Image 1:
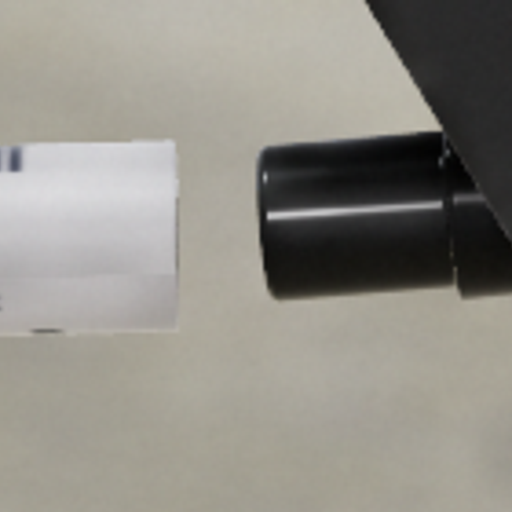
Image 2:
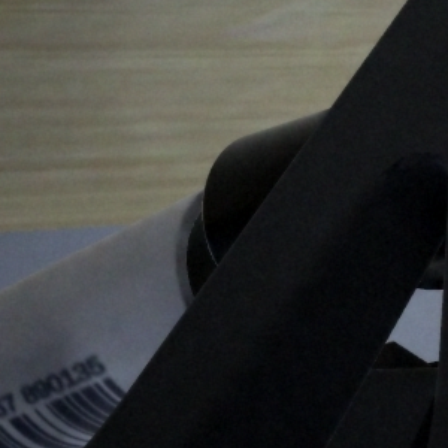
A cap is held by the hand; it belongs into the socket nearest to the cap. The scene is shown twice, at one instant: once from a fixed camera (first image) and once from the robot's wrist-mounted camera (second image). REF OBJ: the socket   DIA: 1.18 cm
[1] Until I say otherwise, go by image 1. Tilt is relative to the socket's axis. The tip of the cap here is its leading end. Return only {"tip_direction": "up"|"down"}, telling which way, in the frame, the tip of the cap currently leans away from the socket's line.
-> {"tip_direction": "down"}
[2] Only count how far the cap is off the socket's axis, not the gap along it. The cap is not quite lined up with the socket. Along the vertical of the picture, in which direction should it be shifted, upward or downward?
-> Downward
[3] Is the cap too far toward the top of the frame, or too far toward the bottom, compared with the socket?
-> Too far toward the top
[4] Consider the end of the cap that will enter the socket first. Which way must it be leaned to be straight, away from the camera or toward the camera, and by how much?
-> Toward the camera, 5.4°
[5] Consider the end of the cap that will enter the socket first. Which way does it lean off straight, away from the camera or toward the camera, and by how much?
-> Away from the camera, 5.4°
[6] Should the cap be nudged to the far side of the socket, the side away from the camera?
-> No
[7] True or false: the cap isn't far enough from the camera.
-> False
